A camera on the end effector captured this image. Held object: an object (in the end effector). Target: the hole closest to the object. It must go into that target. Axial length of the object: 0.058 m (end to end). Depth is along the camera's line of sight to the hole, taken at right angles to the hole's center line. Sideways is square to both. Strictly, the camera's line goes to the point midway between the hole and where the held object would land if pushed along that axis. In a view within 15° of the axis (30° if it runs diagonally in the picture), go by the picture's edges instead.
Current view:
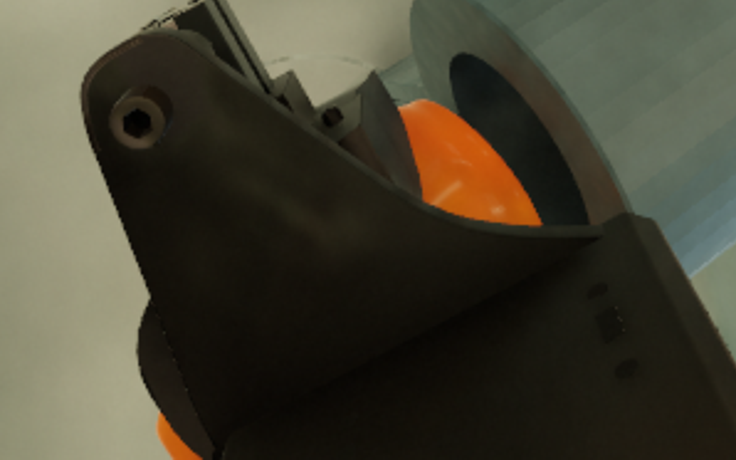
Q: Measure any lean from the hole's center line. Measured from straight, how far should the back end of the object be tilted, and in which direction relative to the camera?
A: 2°, away from the camera
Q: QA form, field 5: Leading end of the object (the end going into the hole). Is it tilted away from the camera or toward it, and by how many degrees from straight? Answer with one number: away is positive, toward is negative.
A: 2°
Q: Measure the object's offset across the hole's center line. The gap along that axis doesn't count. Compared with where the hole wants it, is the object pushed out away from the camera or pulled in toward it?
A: Pushed out
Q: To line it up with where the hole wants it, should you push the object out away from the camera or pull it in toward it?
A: Pull in
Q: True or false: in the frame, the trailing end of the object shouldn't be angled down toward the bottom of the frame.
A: True
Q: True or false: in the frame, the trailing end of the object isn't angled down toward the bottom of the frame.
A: False
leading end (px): [480, 174]
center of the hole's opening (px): [516, 153]
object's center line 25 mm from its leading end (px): [358, 284]
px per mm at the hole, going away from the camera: 2.1
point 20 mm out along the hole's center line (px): [410, 225]
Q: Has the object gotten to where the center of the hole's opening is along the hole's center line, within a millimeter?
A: no
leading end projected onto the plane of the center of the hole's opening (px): [511, 153]
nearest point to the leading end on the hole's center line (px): [485, 174]
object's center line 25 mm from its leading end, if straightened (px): [344, 267]
